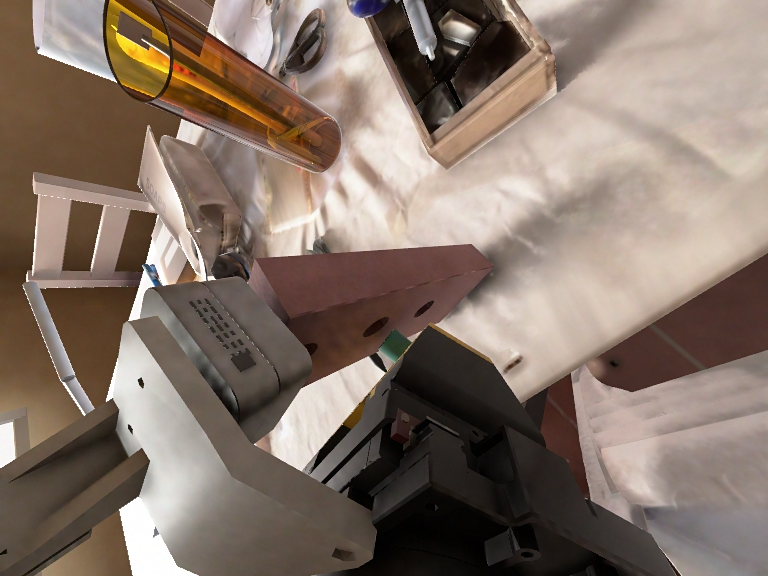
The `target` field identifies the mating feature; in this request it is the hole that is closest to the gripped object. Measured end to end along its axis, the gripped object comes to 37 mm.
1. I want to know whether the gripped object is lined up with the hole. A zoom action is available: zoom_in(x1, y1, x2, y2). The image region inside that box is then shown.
zoom_in(320, 300, 420, 400)
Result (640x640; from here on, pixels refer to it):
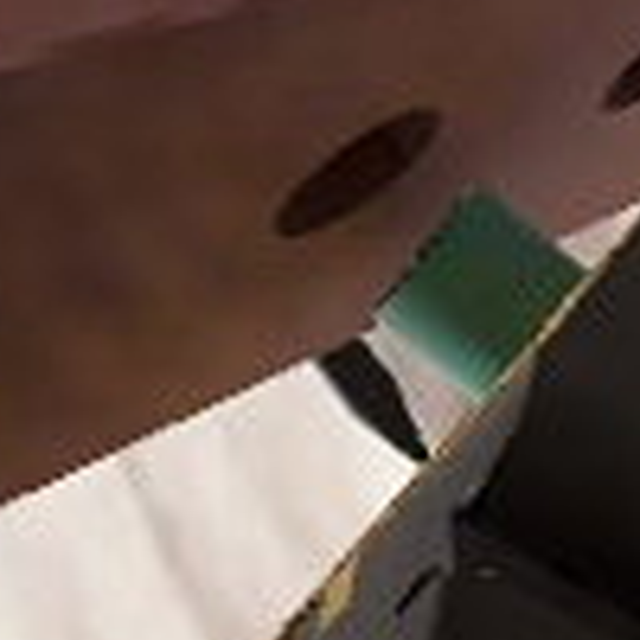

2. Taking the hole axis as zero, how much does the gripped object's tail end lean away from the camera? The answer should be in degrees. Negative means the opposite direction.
14

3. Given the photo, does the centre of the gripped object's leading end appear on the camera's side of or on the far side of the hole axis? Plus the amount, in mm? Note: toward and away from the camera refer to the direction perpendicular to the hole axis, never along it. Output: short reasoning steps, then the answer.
Leading end at [423, 246], hole at [359, 173]
Gap along the axis ≈ 5.6 mm
Pushed straight in, it lands at [386, 196]
Its miss has a component of 34.5 px away from the camera
Scale that way ≈ 3.18 px/mm
Offset = 34.5 / 3.18 = 10.8 mm
Final answer: 10.8 mm to the far side

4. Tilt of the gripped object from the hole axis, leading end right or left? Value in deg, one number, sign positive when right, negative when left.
-15

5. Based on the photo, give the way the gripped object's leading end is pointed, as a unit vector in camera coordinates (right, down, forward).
[-0.78, -0.61, 0.11]

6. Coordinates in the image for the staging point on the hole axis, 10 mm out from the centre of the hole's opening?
[429, 268]

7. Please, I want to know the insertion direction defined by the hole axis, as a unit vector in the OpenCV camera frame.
[-0.58, -0.72, 0.38]

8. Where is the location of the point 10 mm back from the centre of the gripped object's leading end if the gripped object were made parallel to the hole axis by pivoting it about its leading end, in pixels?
[490, 338]

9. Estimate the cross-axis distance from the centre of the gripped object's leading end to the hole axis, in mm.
10.9
